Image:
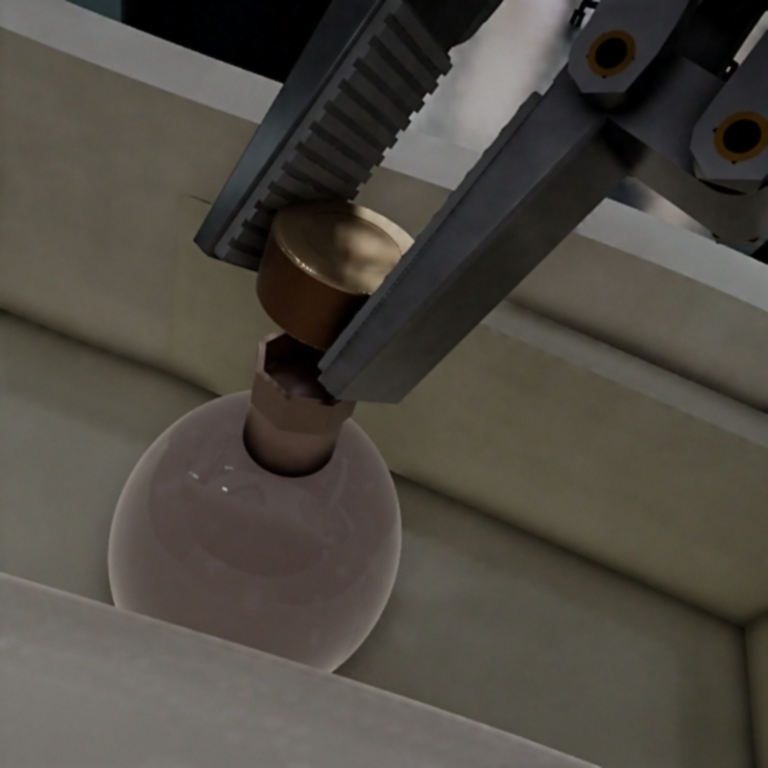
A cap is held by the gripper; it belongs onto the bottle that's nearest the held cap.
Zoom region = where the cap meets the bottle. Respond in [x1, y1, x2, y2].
[180, 200, 440, 460]
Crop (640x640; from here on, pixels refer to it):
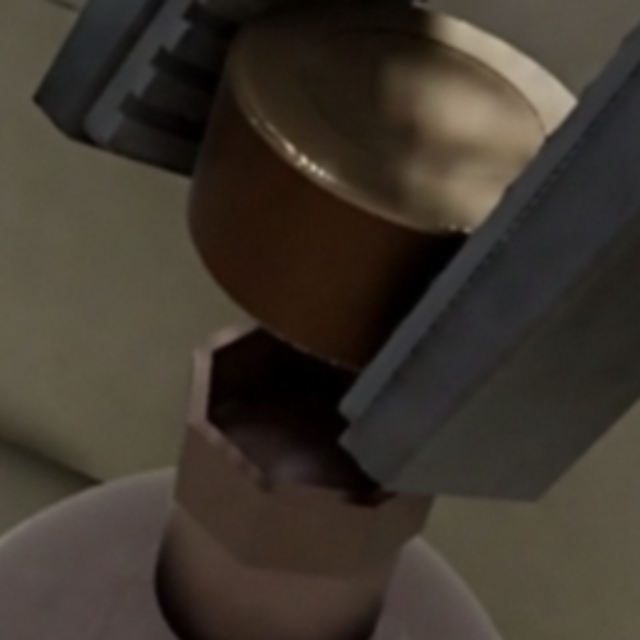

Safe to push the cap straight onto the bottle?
Not yet. Swing the cap's top 4° left and 5° toward the camera, pivoting on its leading end. Then slide it straight on.

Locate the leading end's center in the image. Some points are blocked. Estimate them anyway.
(369,255)

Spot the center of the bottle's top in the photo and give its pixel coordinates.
(322,402)

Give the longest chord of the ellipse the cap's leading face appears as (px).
377 px

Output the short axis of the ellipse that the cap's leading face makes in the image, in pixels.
218 px

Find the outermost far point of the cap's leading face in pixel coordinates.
(396,158)

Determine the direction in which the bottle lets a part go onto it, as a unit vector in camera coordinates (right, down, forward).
[-0.27, 0.65, 0.71]

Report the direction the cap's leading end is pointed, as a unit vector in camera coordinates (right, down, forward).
[-0.34, 0.69, 0.64]

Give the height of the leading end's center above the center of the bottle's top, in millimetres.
17.7 mm

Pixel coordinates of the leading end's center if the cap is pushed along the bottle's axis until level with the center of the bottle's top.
(324,408)
